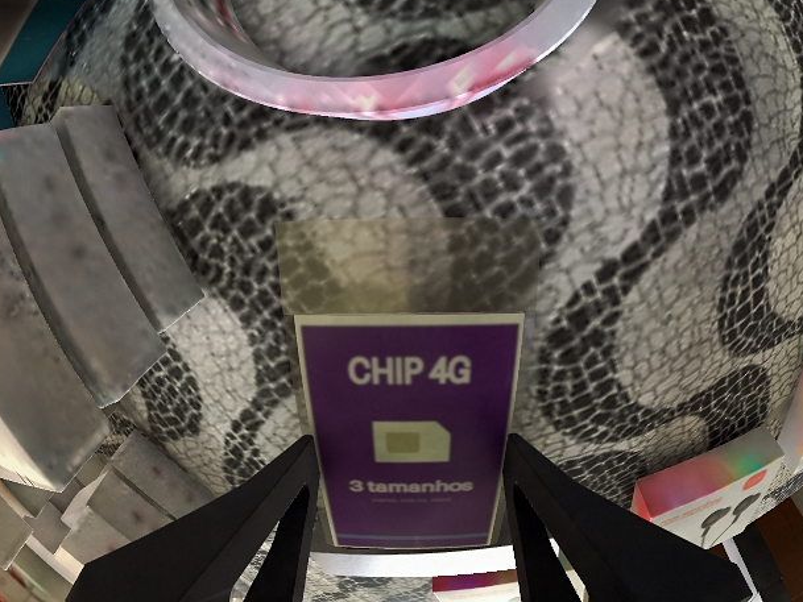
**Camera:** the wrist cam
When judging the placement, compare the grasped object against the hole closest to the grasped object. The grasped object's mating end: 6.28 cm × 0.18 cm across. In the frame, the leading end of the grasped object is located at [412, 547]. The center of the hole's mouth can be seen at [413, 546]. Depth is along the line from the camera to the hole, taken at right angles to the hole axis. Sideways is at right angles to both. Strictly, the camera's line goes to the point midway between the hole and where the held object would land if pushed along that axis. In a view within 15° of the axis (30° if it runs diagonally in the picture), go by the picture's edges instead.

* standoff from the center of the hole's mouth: 15.3 mm
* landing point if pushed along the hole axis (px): [420, 563]
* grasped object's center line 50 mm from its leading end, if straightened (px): [371, 464]
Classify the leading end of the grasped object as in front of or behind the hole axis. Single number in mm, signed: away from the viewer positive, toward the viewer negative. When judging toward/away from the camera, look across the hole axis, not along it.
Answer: -9.4
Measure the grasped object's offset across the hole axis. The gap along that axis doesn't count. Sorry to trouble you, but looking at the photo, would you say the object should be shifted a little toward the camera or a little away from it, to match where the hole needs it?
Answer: away
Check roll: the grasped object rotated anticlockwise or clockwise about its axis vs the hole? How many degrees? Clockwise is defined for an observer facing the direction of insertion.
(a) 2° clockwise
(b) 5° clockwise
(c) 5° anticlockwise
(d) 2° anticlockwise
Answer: c
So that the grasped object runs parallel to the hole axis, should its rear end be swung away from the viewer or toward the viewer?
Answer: toward
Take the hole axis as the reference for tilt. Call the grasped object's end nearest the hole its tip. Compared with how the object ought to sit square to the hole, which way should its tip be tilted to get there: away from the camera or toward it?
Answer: Away from the camera
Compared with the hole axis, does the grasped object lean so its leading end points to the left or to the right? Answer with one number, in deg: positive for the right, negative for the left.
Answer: -14
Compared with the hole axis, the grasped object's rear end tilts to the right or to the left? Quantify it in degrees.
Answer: right, 14°
